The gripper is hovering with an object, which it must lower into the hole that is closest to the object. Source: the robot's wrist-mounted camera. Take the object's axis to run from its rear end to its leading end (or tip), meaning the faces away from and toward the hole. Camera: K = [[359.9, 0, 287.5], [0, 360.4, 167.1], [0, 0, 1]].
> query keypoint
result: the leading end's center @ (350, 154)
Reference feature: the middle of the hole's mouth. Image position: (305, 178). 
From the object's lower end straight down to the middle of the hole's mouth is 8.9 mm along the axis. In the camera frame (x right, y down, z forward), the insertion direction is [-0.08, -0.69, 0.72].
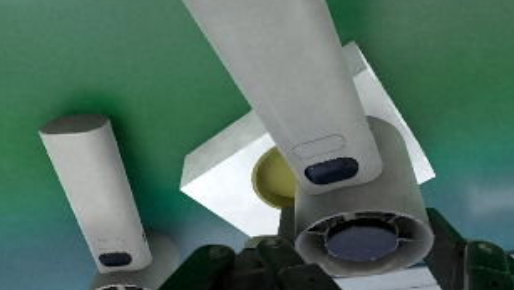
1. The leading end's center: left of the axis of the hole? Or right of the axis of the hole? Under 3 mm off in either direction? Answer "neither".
Right
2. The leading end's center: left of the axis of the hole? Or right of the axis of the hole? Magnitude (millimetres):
Right, 27 mm
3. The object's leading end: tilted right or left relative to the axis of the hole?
Right
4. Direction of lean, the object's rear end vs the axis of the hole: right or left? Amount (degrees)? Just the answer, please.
Left, 6.9 degrees
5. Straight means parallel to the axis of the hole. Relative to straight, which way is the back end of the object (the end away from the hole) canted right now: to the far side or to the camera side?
Far side
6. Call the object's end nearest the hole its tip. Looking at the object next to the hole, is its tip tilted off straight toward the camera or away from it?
Its tip is tilted off toward the camera.
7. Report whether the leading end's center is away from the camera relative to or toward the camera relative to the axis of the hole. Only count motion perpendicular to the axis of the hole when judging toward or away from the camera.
Toward
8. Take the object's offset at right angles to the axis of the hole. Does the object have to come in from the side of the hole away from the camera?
No
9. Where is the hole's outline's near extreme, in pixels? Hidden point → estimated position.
(294, 142)
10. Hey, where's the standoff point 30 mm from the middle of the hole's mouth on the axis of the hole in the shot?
(311, 219)
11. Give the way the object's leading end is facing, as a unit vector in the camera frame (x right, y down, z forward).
[0.02, -0.76, 0.65]
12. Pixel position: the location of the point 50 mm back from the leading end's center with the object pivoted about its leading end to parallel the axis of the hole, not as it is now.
(375, 234)
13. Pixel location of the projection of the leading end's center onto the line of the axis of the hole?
(306, 189)
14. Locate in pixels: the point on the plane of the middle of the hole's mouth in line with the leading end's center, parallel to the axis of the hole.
(346, 143)
